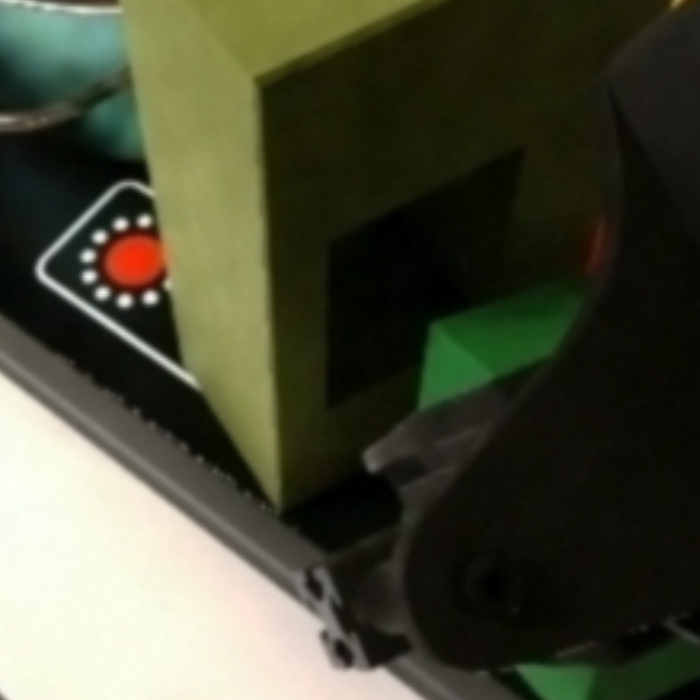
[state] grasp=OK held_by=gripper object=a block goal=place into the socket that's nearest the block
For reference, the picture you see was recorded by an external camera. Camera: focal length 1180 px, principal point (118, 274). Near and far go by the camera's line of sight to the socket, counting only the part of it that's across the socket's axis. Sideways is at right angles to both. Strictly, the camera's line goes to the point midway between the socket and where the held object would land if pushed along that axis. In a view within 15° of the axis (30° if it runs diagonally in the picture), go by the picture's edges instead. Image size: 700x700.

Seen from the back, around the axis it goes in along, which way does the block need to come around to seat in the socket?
Counterclockwise
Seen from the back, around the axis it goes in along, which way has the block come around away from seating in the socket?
Clockwise
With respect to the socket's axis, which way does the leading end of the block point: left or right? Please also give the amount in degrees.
left, 7 deg
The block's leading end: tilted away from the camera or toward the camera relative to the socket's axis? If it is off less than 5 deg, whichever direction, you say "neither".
away
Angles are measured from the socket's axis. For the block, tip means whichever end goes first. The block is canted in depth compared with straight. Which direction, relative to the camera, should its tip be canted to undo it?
Toward the camera
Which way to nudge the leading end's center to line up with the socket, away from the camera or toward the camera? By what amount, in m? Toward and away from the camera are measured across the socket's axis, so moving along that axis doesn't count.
toward, 0.019 m
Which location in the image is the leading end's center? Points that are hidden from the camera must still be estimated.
(488, 408)
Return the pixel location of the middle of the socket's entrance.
(417, 289)
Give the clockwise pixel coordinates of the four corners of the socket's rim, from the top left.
(328, 242), (527, 142), (487, 326), (325, 411)
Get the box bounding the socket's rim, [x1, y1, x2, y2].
[325, 142, 527, 411]
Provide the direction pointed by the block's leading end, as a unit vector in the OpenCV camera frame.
[-0.41, -0.50, 0.76]
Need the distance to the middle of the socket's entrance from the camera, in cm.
16.1 cm
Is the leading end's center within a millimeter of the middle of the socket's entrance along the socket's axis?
no
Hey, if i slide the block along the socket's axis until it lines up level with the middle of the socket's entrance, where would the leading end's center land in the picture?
(437, 345)
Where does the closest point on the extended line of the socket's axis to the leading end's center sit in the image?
(473, 356)
